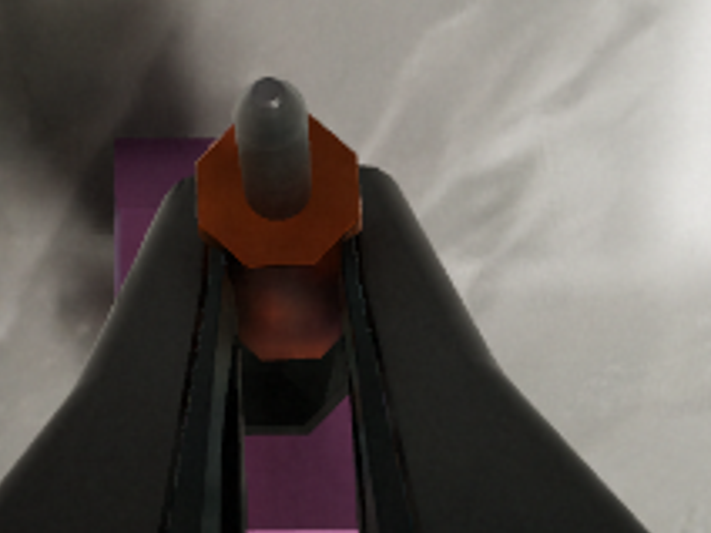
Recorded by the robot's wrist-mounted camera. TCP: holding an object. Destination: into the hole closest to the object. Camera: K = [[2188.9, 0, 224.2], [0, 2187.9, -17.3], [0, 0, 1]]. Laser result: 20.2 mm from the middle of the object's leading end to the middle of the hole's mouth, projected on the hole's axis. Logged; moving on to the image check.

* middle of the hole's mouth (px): (270, 353)
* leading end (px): (288, 290)
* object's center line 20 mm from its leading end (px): (280, 215)
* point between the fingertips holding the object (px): (284, 251)
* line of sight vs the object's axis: 16°
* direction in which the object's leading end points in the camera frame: [0.06, 0.41, 0.91]
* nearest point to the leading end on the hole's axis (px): (285, 263)
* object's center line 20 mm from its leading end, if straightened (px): (307, 184)
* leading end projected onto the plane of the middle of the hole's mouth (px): (272, 378)
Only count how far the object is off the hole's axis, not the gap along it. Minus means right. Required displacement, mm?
0.6 mm
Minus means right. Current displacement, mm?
-0.6 mm
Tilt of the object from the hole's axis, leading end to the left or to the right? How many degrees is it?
5° right
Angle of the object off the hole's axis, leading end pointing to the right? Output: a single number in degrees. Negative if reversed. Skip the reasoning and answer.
5
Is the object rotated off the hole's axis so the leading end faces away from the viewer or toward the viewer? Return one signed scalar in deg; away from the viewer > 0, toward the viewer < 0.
8
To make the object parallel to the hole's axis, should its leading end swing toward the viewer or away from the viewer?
toward
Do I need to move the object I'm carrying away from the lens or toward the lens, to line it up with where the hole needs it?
I need to move it away from the lens.
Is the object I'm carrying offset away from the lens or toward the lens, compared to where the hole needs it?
It's offset toward the lens.
